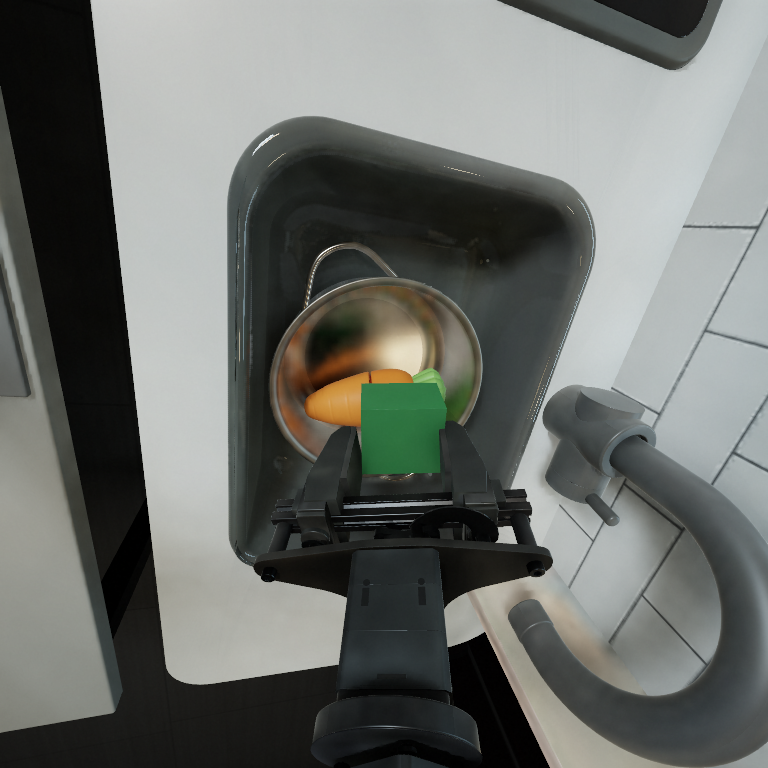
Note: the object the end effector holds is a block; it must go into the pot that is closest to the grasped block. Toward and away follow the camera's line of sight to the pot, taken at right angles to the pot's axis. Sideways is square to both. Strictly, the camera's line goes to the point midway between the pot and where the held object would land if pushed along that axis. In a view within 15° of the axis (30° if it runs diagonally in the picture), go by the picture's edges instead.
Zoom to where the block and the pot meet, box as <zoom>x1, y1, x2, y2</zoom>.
<zoom>150, 180, 580, 610</zoom>
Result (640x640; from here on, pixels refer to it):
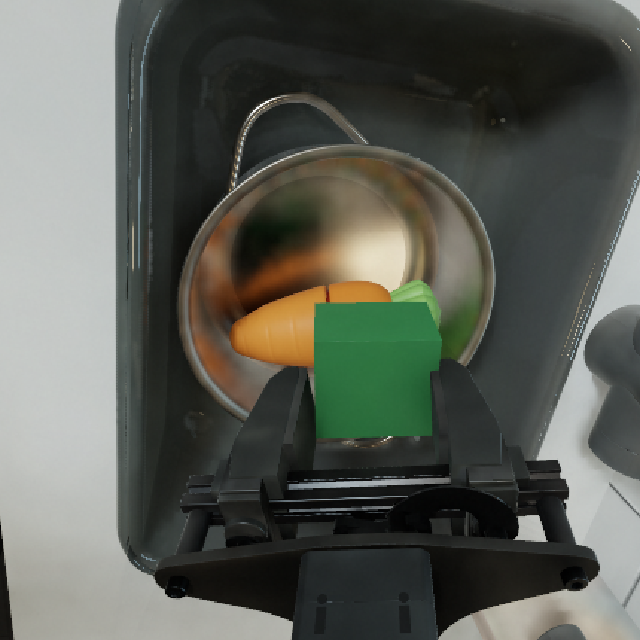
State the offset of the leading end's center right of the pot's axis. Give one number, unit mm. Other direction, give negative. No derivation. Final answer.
1
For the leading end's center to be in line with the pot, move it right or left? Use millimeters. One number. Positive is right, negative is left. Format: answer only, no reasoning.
-1
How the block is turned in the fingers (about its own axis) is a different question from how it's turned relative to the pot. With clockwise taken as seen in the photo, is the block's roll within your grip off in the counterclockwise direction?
No
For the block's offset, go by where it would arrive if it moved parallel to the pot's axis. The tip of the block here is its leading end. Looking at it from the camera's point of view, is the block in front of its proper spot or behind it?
behind
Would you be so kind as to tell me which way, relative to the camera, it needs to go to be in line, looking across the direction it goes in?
Toward the camera
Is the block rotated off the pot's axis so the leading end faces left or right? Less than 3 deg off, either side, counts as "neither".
right
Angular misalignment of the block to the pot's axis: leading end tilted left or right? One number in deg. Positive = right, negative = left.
11
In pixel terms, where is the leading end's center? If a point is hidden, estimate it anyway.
(369, 347)
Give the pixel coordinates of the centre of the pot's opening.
(346, 311)
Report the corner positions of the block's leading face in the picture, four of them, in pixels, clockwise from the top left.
(314, 302), (426, 301), (418, 389), (316, 390)
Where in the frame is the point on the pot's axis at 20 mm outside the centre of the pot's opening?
(360, 336)
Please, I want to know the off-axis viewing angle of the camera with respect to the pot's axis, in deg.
28 deg
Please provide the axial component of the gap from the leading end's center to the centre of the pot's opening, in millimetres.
16 mm
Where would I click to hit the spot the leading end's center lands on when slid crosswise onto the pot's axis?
(357, 331)
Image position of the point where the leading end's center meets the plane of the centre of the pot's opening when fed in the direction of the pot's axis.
(357, 327)
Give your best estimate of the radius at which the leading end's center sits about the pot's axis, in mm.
8 mm
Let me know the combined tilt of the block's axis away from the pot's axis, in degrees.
11 deg
